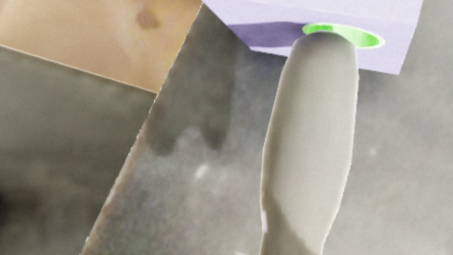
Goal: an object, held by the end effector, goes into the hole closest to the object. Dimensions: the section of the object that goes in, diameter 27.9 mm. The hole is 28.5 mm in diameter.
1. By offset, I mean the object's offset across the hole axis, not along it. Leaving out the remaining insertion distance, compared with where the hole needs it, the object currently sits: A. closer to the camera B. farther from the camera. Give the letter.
A

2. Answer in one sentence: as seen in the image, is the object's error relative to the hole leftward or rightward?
Its error is leftward.

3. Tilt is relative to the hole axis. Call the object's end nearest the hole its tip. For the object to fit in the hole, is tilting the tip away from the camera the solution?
No

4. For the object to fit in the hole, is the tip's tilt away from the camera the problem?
Yes
